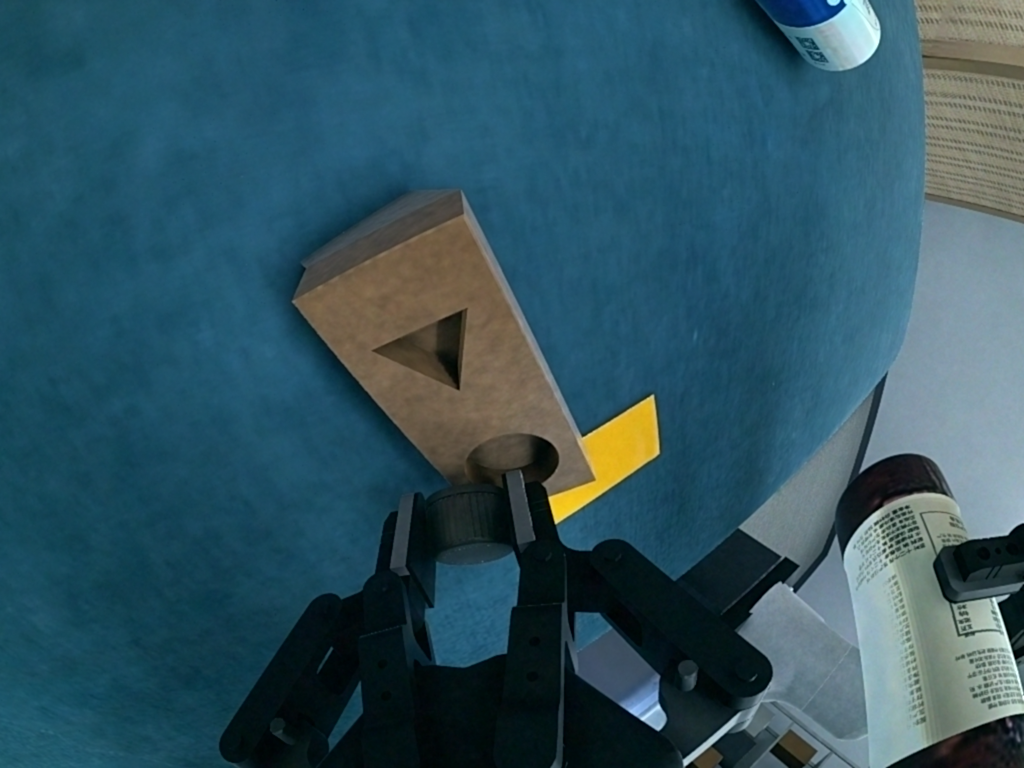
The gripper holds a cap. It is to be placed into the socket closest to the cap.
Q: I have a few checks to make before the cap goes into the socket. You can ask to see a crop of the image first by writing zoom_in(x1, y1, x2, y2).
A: zoom_in(320, 340, 630, 650)
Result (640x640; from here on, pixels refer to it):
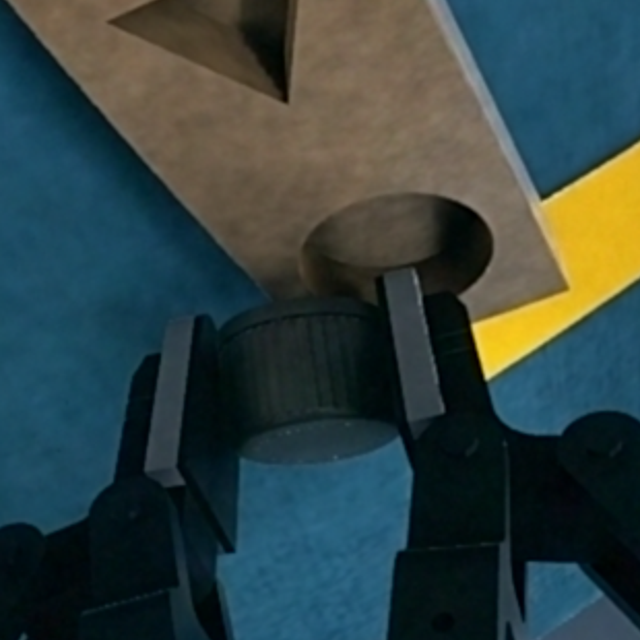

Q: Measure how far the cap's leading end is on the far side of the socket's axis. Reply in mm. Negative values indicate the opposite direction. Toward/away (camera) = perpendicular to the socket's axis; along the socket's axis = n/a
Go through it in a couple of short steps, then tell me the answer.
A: Leading end at (303,333), socket at (397,259)
Gap along the axis ≈ 12.2 mm
Pushed straight in, it lands at (297,276)
Its miss has a component of 4.1 px to the far side
Scale that way ≈ 3.36 px/mm
Offset = 4.1 / 3.36 = 1.2 mm
Answer: 1.2

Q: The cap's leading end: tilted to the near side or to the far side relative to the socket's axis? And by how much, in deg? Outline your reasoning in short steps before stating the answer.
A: If it were straight, the cap would be seen about 57° from end-on
It's seen about 68° from end-on
Its back end leans 68 - 57 = 11° to the far side, so its leading end points to the near side
Answer: Near side, 11 degrees

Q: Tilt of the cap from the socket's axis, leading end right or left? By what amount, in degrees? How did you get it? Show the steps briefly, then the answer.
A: Leading end at (303,333)
10 mm back along its center line: (310,388)
If it were straight, that would be at (307,383)
The difference has a component of 1.9 px right
At about 6.06 px/mm, that's 1.9 / 6.06 = 0.3 mm
Its back end leans asin(0.3 / 10) = 2° that way, so its leading end points left
Answer: Left, 2 degrees

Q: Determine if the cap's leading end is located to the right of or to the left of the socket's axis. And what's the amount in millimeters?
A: Left, 17.9 mm

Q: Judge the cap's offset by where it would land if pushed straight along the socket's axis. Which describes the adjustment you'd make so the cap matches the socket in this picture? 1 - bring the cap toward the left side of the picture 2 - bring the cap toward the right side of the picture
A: 2

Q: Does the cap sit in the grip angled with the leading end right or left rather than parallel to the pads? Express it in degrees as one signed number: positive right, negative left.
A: 1
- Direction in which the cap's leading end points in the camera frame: [-0.17, -0.80, 0.57]
